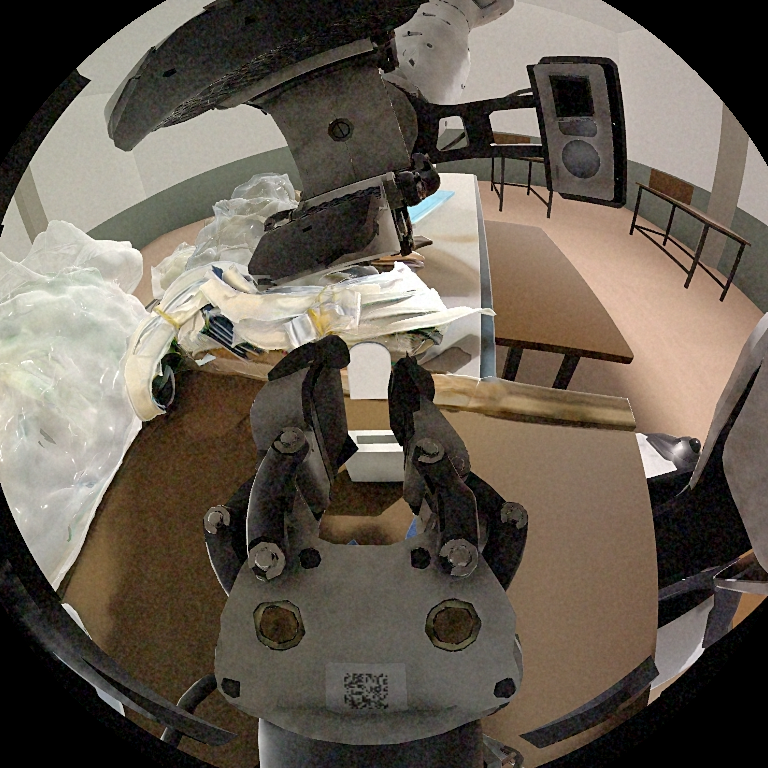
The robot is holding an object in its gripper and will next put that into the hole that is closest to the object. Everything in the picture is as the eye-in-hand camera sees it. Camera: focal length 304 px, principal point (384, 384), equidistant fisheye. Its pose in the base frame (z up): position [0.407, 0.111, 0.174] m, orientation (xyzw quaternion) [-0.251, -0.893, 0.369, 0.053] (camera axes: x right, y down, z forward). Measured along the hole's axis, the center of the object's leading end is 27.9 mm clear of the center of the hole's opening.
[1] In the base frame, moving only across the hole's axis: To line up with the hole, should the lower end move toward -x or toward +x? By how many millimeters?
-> +x, 2.8 mm

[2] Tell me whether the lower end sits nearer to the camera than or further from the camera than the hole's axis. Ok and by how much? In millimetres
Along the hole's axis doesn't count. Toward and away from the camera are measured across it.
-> Further, 5.7 mm

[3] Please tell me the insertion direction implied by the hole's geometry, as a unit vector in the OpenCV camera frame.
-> [0.09, 0.69, 0.72]

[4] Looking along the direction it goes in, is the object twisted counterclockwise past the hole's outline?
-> Yes.

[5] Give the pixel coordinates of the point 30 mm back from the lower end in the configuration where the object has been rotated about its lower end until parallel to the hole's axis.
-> (361, 350)

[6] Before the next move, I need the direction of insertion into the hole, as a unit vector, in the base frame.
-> [0.00, 0.00, -1.00]

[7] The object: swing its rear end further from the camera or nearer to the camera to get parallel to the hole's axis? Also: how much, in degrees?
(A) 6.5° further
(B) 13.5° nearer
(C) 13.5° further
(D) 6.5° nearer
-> A

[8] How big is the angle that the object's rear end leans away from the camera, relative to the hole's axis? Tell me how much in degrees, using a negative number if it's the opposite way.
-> -6.5

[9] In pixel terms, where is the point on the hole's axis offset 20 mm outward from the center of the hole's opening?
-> (372, 417)

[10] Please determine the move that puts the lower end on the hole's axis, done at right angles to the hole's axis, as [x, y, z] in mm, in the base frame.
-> [2.8, 5.1, 0.0]

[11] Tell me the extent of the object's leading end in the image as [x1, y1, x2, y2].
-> [350, 395, 391, 399]

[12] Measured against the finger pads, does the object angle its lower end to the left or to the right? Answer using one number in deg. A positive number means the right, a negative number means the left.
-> -0.2

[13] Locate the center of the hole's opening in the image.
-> (376, 439)

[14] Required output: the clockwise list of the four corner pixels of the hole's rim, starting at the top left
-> (356, 435), (398, 434), (398, 443), (355, 444)

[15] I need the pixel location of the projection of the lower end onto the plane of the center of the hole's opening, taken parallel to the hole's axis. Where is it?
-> (377, 430)

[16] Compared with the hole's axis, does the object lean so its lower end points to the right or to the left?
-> Left

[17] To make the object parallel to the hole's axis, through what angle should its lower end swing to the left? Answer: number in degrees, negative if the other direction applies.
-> -4.4

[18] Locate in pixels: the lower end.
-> (370, 397)
